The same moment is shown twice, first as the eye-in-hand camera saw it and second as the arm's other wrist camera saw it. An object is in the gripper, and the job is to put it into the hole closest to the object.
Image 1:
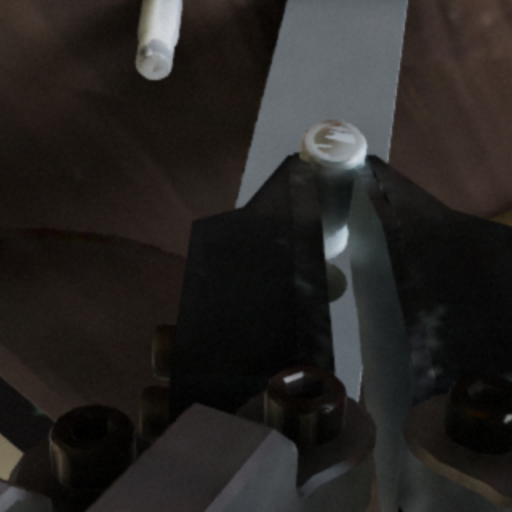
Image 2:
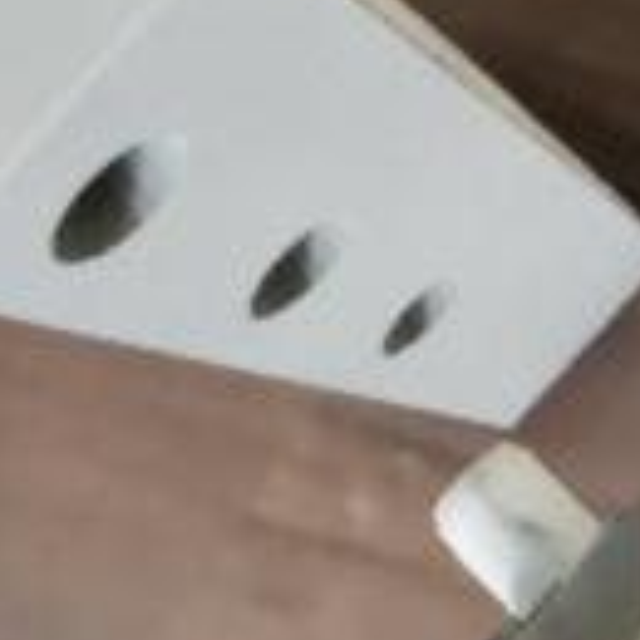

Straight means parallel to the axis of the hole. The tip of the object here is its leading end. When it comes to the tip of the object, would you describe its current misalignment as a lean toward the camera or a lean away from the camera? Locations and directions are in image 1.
Away

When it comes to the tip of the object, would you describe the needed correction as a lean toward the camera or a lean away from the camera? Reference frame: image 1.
Toward

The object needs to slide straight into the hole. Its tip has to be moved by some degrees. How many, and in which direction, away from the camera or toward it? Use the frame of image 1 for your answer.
4 degrees, toward the camera.

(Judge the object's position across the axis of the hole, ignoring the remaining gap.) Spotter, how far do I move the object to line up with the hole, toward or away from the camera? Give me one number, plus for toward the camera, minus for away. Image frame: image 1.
-9.8 mm

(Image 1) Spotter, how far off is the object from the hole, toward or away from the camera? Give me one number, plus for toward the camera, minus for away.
+9.8 mm
